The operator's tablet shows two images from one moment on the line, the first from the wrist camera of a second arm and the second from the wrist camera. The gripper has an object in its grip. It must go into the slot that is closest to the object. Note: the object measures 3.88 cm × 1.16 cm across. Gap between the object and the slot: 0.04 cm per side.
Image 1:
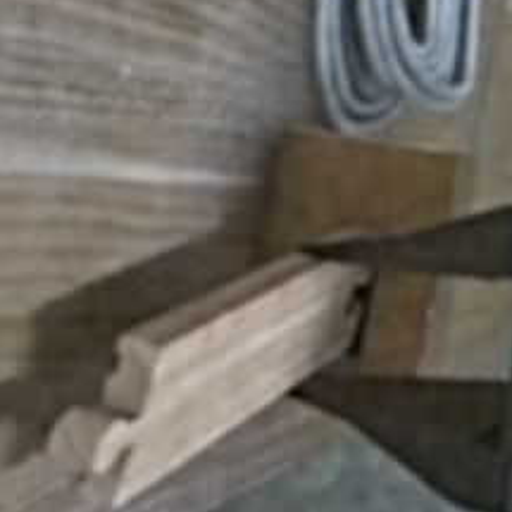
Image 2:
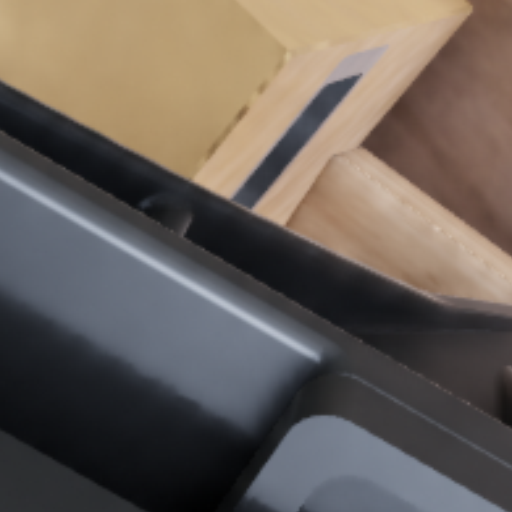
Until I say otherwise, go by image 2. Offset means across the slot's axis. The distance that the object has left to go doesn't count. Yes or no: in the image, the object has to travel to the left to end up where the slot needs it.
No

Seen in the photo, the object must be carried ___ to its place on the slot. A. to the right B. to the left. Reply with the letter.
A

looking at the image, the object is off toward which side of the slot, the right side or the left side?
the left side

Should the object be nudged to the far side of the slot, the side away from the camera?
No

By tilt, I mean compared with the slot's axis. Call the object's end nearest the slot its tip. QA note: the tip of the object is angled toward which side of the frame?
Left

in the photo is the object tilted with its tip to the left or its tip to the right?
left

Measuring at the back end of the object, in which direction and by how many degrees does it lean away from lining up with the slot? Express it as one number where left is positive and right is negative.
-7.4°
